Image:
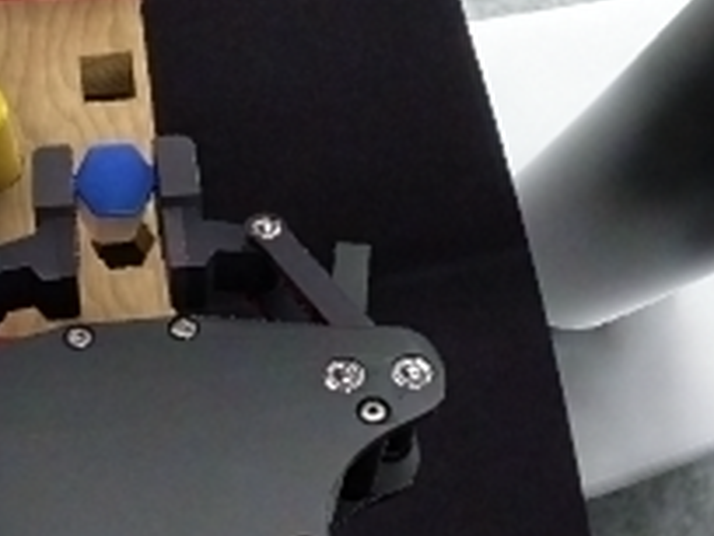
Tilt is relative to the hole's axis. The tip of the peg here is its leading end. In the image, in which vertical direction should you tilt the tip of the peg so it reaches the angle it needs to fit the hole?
Down

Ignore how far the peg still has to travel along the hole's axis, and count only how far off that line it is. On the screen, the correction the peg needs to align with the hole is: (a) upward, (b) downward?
(b) downward

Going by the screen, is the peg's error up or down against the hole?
The error is up on the screen.

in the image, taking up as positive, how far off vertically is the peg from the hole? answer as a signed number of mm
+1.9 mm

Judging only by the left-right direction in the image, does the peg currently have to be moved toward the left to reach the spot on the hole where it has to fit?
No

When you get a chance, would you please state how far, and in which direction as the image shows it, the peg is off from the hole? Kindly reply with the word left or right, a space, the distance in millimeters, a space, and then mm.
left 3.0 mm
